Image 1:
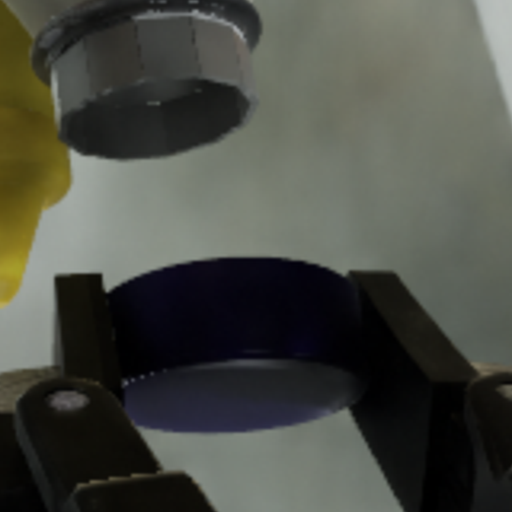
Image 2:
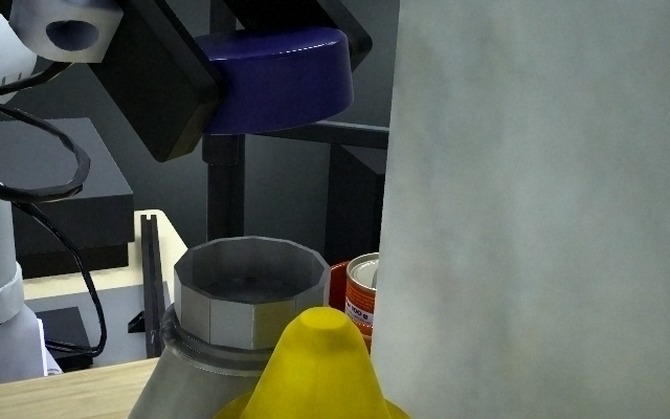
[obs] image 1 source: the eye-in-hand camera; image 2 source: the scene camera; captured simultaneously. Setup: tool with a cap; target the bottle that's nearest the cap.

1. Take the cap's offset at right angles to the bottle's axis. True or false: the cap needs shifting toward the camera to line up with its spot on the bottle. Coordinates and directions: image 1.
False
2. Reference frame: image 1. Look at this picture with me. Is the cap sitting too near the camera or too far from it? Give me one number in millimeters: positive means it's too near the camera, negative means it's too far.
+3 mm
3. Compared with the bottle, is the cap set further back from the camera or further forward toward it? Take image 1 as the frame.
Further forward
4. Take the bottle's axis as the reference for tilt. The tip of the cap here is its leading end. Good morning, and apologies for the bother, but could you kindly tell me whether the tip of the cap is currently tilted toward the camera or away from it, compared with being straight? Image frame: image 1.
Away
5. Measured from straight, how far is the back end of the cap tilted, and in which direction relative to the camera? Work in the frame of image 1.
7.2°, toward the camera
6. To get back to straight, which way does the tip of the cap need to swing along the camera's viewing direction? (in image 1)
Toward the camera
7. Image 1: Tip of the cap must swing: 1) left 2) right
1
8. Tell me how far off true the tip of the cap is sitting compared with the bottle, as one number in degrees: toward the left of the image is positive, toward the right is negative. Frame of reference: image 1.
-4.0°
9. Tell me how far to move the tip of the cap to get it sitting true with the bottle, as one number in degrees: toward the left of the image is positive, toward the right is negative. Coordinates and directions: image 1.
4.0°
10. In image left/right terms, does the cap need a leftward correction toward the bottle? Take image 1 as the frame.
Yes
